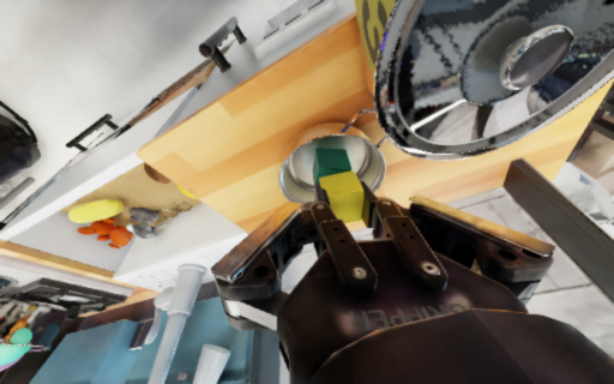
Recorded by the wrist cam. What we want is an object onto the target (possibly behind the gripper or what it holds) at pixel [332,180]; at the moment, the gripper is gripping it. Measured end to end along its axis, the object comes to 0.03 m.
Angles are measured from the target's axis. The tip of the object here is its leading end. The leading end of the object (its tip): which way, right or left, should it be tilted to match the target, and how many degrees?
Right, 4°
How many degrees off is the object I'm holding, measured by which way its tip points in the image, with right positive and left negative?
-4°
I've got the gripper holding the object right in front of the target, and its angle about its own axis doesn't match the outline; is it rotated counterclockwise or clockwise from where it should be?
It's rotated 17° counterclockwise from where it should be.
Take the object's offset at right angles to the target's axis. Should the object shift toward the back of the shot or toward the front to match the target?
Toward the back
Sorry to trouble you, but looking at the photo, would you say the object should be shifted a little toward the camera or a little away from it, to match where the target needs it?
away
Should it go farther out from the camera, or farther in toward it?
Farther out from the camera, 3.3 mm.
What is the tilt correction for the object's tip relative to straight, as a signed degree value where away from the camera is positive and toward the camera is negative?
-13°
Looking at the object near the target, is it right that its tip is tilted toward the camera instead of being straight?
No
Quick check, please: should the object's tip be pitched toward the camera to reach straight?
Yes
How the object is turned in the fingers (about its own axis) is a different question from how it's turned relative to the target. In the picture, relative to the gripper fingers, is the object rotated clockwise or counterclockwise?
It's rotated counterclockwise.
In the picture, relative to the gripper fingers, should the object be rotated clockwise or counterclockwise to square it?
It should be rotated clockwise.
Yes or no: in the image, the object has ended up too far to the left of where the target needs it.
No
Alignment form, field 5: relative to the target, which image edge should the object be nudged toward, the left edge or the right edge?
Left edge
